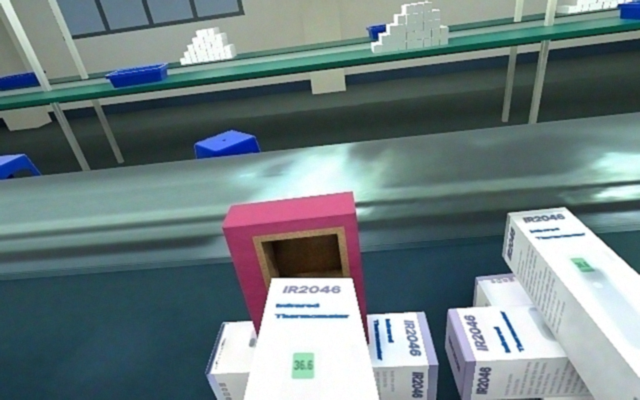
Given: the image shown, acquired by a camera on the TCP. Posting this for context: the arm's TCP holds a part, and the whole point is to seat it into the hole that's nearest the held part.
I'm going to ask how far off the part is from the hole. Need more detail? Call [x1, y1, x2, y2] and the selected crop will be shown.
[180, 160, 420, 400]
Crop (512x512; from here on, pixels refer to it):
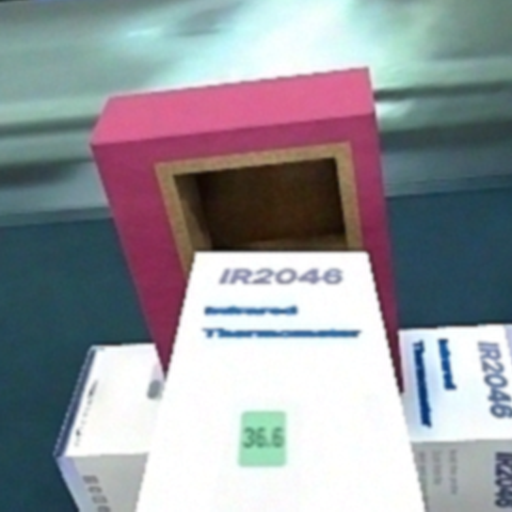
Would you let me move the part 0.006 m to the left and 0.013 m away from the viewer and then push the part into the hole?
Not yet. That move goes the wrong way. Swing the part's rear end 14 degrees away from the viewer, pivoting on its leading end. Twist it 8 degrees anticlockwise, as seen from its rear end. Shift the part 0.006 m to the left and 0.013 m toward the viewer. Then guide it straight in.
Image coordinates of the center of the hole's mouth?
[266, 229]
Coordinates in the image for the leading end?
[281, 325]
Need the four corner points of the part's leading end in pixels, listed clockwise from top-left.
[196, 250], [366, 250], [361, 396], [200, 396]
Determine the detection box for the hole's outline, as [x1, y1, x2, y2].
[172, 156, 352, 294]
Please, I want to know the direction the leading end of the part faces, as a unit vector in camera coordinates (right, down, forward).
[-0.02, -0.26, 0.96]
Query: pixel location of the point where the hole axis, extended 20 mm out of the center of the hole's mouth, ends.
[263, 275]
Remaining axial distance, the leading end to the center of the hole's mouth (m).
0.025 m
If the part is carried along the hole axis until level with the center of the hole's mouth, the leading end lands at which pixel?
[283, 264]
